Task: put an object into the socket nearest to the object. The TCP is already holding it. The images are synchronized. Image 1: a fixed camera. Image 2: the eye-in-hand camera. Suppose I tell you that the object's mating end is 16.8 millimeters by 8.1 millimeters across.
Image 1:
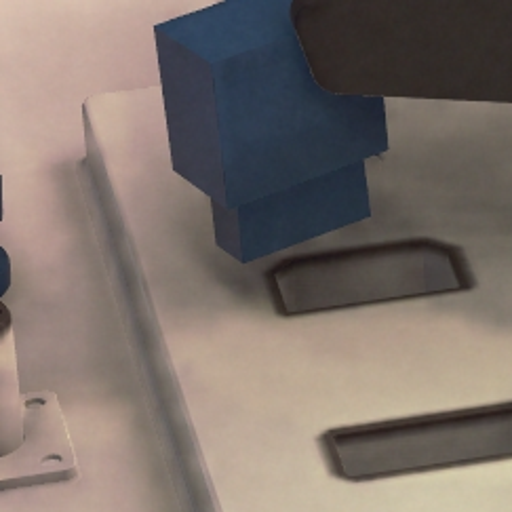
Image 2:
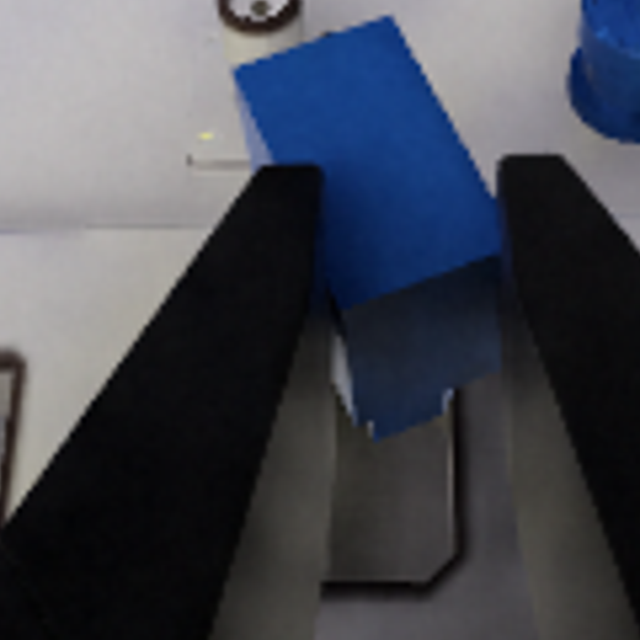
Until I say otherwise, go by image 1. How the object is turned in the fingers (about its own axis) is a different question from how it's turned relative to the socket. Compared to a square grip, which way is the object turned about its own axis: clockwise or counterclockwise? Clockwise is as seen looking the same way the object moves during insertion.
counterclockwise
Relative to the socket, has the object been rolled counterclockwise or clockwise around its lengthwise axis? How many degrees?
22 degrees counterclockwise
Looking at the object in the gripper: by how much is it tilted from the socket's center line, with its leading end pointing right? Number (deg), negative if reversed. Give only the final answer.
+2
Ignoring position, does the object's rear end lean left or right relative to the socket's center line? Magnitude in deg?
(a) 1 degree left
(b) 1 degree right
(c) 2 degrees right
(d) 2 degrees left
d
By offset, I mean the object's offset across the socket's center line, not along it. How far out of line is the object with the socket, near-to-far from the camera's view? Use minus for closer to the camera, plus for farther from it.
-1.2 mm
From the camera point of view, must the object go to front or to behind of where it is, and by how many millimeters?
To behind, 1.2 mm
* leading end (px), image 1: [288, 227]
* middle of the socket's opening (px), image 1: [366, 274]
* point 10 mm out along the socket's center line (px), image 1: [361, 195]
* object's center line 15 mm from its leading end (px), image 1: [276, 106]
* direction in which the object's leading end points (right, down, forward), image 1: [0.05, 0.86, 0.51]
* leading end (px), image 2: [381, 338]
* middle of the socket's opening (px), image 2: [385, 465]
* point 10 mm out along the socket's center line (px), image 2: [380, 418]
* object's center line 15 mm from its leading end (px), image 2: [374, 242]
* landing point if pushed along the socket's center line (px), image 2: [385, 375]
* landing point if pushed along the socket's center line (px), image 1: [293, 284]
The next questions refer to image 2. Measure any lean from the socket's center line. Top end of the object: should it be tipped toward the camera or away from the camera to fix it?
toward
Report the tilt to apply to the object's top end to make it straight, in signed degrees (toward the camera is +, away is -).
+2°
